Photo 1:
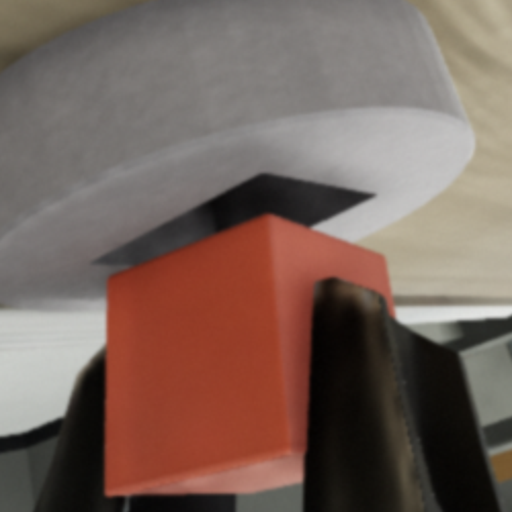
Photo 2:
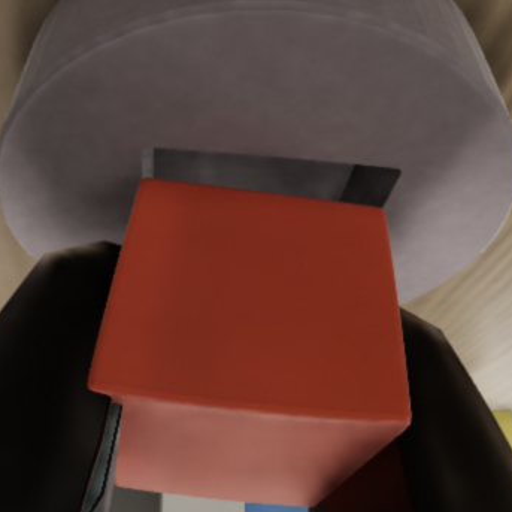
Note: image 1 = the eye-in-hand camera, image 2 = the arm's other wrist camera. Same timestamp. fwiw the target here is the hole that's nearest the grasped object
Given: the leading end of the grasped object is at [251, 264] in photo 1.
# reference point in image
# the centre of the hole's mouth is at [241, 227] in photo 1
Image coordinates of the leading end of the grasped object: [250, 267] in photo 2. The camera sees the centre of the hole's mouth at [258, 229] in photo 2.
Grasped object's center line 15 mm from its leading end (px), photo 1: [259, 371]
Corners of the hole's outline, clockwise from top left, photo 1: [86, 264], [262, 172], [378, 194], [225, 268]
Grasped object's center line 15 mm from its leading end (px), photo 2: [243, 364]
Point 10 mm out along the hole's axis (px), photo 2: [259, 294]
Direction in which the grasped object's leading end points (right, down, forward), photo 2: [0.07, -0.73, 0.68]
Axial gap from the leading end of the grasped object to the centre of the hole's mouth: 5.2 mm
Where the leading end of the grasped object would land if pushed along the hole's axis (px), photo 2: [250, 235]
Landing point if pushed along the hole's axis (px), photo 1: [242, 230]

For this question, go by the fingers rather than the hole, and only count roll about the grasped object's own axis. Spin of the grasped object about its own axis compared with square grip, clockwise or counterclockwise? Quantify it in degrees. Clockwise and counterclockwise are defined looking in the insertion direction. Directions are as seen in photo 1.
6 degrees counterclockwise

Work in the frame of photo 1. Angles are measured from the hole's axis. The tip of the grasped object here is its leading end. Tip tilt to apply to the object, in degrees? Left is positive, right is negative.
+9°

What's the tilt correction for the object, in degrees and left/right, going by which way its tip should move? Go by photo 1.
9° left

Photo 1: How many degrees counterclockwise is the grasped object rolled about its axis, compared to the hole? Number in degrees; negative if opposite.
1

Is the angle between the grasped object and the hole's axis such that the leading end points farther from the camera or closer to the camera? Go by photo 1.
Farther

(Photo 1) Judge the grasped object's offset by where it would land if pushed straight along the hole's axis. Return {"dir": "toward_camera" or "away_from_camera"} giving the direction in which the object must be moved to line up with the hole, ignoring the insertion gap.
{"dir": "toward_camera"}

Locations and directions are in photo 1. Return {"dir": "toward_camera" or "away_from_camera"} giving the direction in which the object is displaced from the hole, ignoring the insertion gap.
{"dir": "away_from_camera"}
